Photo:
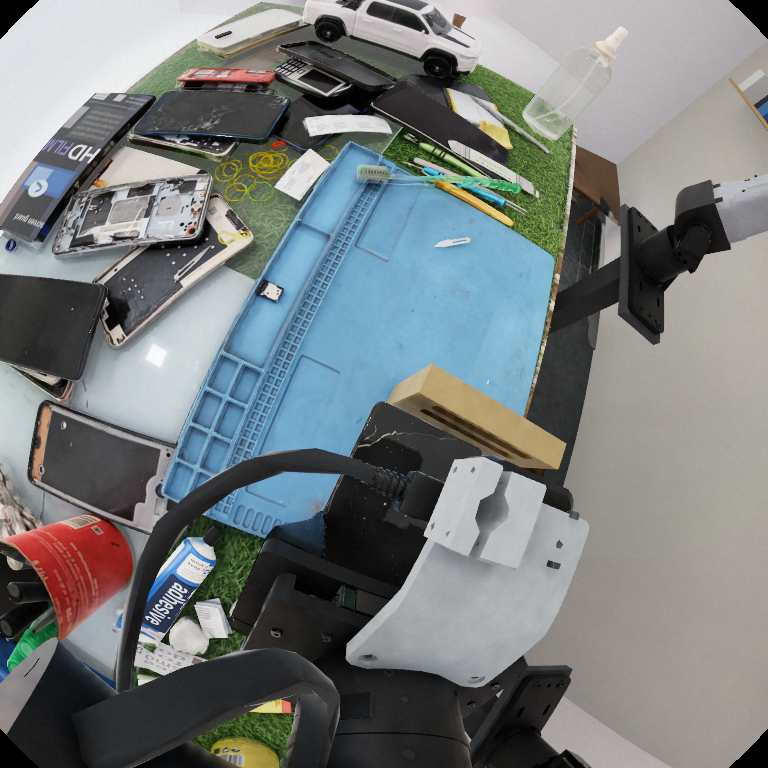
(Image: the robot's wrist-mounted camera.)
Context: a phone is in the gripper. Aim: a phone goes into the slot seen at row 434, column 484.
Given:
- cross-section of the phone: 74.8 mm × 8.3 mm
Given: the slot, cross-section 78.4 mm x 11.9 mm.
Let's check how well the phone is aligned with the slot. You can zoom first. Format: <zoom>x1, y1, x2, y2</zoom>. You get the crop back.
<zoom>240, 300, 560, 620</zoom>
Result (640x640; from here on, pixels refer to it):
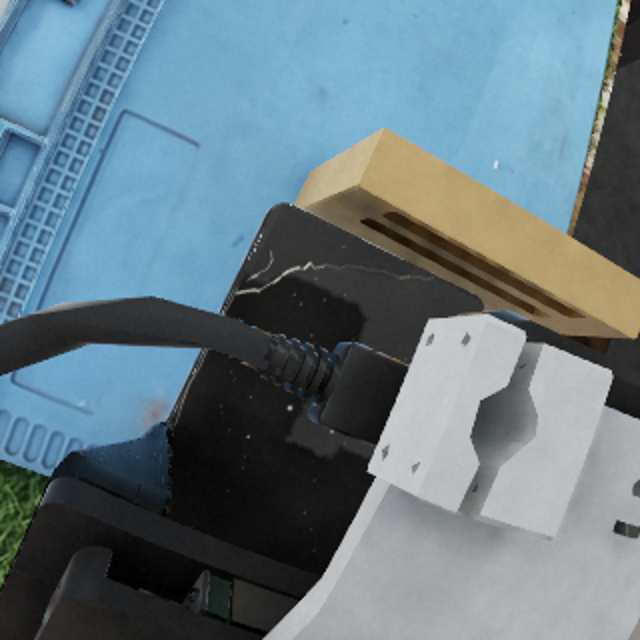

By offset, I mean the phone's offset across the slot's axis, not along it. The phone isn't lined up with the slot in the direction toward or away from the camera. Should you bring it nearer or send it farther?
Farther

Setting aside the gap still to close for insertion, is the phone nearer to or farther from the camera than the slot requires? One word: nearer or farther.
nearer

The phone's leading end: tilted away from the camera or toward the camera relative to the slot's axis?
Toward

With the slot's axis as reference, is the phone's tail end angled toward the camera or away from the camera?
Away

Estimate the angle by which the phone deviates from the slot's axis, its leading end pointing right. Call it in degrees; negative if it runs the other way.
0.5

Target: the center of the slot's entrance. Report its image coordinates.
[489, 269]

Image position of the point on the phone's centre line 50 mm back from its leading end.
[314, 402]

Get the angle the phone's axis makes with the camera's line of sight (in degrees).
82.3°

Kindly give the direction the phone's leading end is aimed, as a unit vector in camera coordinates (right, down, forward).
[0.43, -0.89, 0.18]

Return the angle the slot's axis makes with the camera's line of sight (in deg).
76.0°

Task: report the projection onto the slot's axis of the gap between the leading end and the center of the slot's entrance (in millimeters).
10.1 mm

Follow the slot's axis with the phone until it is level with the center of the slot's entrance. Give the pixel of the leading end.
[398, 221]

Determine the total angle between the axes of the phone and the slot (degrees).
4.4°

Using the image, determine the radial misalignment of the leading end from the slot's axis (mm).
34.1 mm
